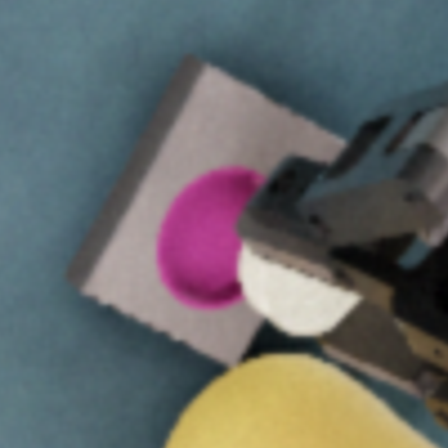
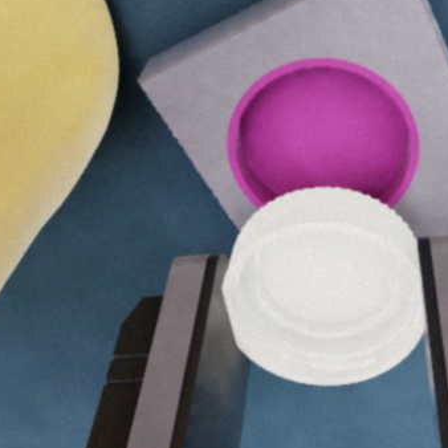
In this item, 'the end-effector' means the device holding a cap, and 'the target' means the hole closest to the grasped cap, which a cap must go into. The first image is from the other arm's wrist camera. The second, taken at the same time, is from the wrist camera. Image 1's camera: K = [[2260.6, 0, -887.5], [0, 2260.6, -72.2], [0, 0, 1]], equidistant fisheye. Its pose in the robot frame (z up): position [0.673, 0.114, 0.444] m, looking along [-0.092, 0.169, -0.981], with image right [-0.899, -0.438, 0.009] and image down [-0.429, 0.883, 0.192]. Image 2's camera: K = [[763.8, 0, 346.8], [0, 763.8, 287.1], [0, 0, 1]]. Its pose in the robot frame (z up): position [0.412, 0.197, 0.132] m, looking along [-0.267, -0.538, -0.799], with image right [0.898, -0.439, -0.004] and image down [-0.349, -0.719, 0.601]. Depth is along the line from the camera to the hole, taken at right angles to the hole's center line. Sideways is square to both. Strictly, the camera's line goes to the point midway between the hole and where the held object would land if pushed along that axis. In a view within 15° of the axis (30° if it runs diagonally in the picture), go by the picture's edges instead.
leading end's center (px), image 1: (294, 252)
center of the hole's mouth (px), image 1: (221, 239)
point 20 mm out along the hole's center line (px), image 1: (262, 268)
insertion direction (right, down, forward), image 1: [-0.01, -0.19, 0.98]
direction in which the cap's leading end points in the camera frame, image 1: [-0.02, -0.20, 0.98]
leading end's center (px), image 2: (327, 266)
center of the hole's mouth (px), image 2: (323, 151)
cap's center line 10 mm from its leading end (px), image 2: (325, 307)
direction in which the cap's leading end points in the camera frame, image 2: [0.02, -0.60, 0.80]
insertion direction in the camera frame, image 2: [0.00, -0.60, 0.80]
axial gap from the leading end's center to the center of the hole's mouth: 0.0253 m
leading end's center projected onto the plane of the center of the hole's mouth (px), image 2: (331, 185)
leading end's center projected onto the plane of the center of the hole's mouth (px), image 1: (241, 216)
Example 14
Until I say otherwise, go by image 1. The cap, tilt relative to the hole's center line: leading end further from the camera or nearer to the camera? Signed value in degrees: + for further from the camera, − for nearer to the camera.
-0.7
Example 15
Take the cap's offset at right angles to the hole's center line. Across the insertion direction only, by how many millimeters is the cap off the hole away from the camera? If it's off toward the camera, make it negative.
+1.1 mm
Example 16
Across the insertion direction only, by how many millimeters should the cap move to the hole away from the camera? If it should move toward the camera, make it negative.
-1.1 mm
